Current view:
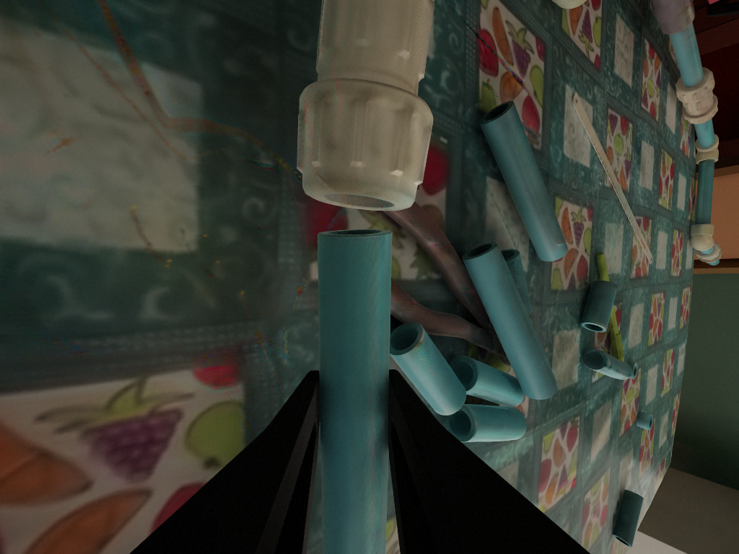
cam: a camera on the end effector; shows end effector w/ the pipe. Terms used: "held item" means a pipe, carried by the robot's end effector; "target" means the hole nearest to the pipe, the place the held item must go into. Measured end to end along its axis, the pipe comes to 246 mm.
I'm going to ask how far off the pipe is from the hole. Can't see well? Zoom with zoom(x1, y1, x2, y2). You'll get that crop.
zoom(90, 70, 540, 520)
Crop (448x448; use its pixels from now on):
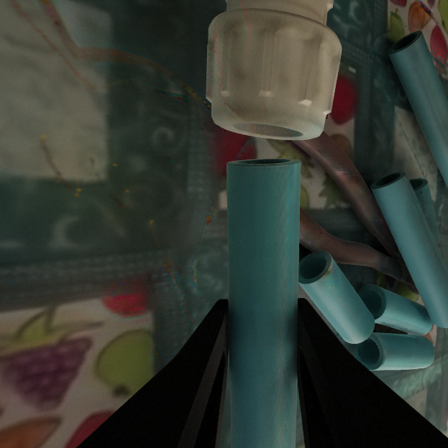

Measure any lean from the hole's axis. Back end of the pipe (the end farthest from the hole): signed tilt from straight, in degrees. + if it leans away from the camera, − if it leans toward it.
7°

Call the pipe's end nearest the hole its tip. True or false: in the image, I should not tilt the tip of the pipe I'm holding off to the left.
True

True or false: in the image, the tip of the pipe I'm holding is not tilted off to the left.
False

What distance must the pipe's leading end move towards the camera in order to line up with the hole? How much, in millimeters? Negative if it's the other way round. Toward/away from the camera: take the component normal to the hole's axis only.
-12

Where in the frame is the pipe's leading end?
(263, 159)

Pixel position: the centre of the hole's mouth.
(267, 131)

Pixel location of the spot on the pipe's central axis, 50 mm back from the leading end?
(262, 322)

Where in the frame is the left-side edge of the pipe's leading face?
(226, 158)

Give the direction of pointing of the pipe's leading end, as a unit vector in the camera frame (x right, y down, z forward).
[0.01, -0.98, -0.18]

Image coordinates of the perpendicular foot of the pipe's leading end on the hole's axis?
(264, 162)

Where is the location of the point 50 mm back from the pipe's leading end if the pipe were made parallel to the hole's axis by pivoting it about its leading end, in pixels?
(245, 331)

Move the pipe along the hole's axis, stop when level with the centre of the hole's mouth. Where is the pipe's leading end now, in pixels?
(267, 123)
